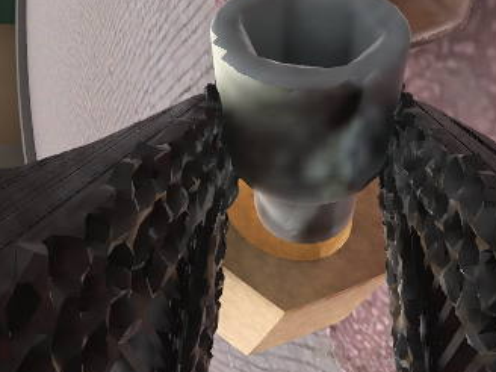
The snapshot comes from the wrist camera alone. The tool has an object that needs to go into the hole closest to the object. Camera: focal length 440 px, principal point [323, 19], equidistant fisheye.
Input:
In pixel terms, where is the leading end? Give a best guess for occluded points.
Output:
[305, 203]
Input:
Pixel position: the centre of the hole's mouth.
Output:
[288, 201]
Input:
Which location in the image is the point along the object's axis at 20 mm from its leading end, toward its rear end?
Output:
[307, 136]
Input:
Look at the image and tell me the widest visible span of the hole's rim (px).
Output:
139
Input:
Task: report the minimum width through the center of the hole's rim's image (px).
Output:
100
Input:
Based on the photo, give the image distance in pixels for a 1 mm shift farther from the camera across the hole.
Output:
3.2
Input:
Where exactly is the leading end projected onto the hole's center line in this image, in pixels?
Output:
[305, 171]
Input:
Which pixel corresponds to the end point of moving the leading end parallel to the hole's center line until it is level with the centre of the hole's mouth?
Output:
[287, 232]
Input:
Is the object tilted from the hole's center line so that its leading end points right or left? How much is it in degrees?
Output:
15.8° right
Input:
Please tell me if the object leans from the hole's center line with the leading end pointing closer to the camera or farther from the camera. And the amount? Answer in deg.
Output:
12.4° farther
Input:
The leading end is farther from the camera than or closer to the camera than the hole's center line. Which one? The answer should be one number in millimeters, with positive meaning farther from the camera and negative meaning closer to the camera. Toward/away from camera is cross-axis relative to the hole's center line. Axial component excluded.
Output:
-8.4
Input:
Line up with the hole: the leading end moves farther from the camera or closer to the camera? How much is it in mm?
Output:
8.4 mm farther
